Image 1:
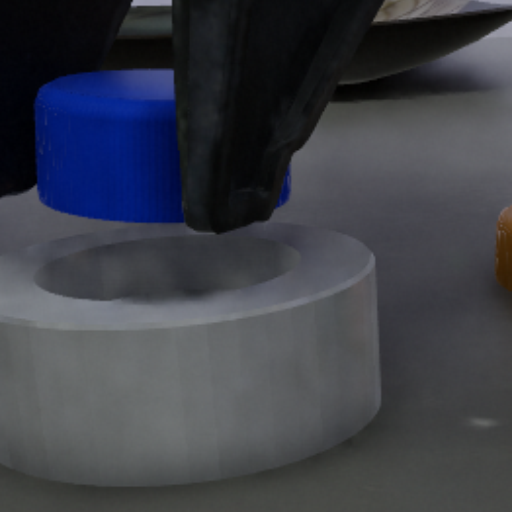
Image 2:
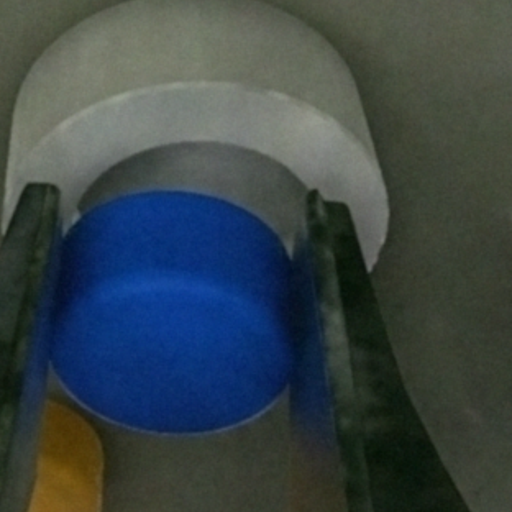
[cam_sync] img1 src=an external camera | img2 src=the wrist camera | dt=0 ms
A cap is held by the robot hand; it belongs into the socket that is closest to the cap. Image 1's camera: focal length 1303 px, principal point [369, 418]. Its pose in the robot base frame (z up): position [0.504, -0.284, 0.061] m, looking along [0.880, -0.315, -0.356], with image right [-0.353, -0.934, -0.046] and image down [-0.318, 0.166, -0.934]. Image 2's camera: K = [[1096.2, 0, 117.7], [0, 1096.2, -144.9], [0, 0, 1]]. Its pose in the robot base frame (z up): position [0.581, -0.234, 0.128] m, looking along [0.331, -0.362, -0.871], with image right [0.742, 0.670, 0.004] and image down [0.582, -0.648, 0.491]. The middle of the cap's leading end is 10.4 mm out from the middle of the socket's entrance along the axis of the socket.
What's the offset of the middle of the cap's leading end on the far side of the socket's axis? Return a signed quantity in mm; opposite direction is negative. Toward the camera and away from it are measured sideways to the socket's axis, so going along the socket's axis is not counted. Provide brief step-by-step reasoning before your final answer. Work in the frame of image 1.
Image 1: leading end at [166, 194], socket at [168, 265]
Image 2: leading end at [173, 274], socket at [195, 232]
Let g be the gap along the axis, d the offset away from image 1's camera, and s the offset to the right in image 1
s ≈ 0.6 mm
In image 1 it looks 8.8 mm out along the axis: 0.97 g + 0.23 d = 8.8
In image 2 it looks -3.3 mm across the axis (right is positive): 0.52 d - 0.85 s = -3.3
Solving: g = 10.3 mm, d = -5.4 mm
Answer: -5.4
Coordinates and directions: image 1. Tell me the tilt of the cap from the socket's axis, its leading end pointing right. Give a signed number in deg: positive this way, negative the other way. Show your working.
Leading end at [166, 194]
10 mm back along its center line: [163, 113]
If it were straight, that would be at [157, 112]
The difference has a component of 5.8 px right
At about 8.24 px/mm, that's 5.8 / 8.24 = 0.7 mm
Its tail end leans asin(0.7 / 10) = 4° that way, so its leading end points left
Answer: -4
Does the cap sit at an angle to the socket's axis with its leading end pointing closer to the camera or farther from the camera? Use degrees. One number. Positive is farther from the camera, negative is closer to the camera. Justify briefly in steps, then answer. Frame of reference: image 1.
If it were straight, the cap would be seen about 79° from end-on
It's seen about 78° from end-on
Its tail end leans 79 - 78 = 1° closer to the camera, so its leading end points farther from the camera
Answer: +1
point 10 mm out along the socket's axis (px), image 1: [160, 189]
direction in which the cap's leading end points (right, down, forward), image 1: [-0.03, 0.93, 0.37]
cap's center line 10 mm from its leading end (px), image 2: [171, 342]
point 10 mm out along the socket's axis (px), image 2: [199, 292]
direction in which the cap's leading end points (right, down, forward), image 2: [0.07, -0.50, 0.86]
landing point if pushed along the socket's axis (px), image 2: [169, 212]
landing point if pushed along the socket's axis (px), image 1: [174, 274]
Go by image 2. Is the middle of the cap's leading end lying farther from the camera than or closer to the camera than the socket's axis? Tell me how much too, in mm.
4.2 mm closer
